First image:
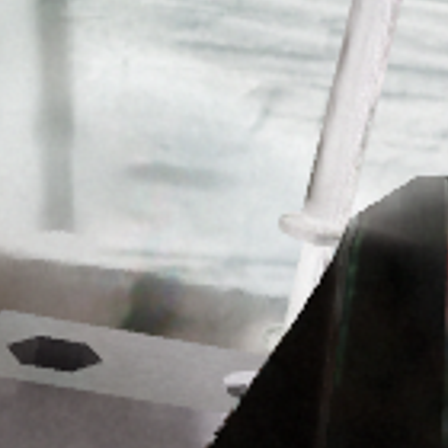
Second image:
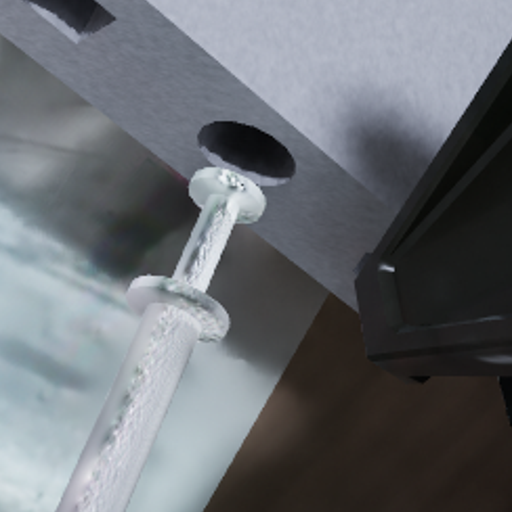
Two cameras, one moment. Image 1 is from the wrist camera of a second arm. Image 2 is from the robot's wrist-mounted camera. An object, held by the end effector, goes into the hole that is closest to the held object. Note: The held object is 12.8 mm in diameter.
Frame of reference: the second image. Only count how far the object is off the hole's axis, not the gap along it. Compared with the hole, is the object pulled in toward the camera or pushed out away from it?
Pulled in
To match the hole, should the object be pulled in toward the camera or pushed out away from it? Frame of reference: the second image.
Pushed out
